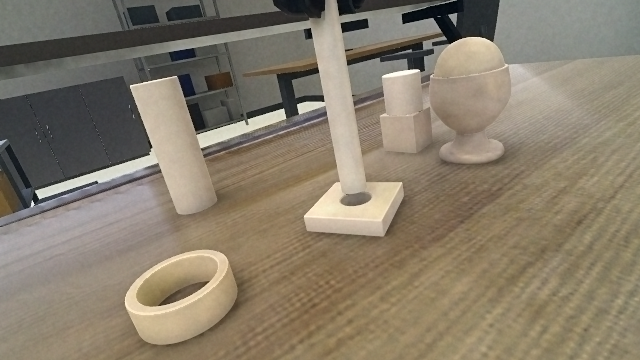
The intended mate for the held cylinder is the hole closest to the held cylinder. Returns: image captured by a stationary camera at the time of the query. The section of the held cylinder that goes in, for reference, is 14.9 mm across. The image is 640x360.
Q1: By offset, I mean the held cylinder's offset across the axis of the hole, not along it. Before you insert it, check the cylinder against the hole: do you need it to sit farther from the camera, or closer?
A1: Closer
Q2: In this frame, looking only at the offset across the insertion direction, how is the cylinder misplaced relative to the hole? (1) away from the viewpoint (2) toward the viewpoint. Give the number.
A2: 1
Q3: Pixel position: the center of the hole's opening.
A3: (355, 198)
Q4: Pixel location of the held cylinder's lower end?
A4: (354, 188)
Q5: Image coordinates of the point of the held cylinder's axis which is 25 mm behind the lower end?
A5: (347, 148)
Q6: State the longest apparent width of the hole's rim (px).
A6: 31
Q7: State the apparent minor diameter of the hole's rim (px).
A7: 13
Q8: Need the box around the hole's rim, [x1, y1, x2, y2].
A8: [340, 191, 371, 205]
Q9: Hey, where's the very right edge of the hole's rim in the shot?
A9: (371, 195)
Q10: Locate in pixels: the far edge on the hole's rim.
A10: (354, 192)
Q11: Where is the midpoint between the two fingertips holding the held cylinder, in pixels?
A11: (320, 14)
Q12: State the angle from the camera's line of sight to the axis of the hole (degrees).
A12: 65
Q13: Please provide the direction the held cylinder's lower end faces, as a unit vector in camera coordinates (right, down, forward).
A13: [0.20, 0.92, 0.34]
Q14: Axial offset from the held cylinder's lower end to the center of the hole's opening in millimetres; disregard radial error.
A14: 1 mm
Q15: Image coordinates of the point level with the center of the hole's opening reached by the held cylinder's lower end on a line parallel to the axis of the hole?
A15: (354, 190)
